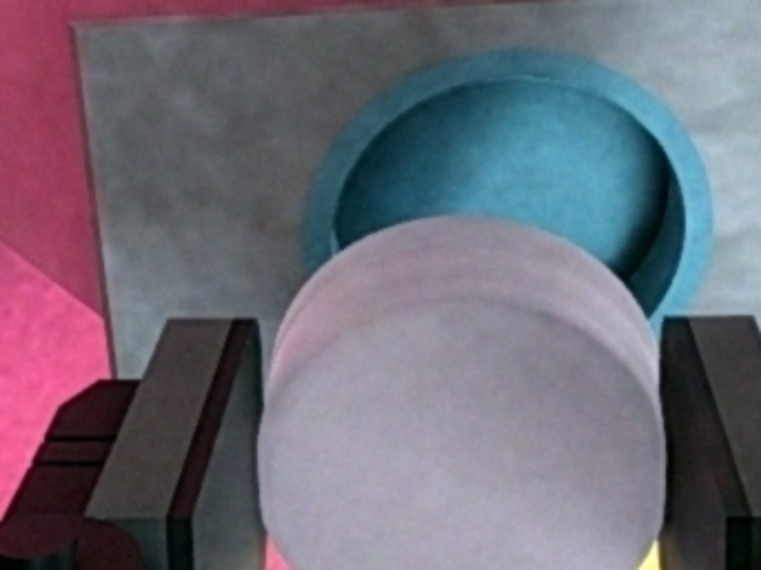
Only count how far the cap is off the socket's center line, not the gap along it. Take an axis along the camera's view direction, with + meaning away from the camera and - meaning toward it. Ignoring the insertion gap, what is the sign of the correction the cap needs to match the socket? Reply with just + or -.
+
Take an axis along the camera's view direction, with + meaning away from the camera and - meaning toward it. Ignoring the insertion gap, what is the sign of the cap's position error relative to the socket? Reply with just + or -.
-
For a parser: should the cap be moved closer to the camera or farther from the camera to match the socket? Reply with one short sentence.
It should be moved farther from the camera.
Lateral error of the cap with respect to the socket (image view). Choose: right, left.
Left
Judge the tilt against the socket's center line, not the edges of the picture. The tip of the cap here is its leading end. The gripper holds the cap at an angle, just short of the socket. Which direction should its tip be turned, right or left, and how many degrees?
Left, 6 degrees
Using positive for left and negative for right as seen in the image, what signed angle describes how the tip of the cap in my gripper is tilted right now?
-6°
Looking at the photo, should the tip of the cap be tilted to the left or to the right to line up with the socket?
To the left.
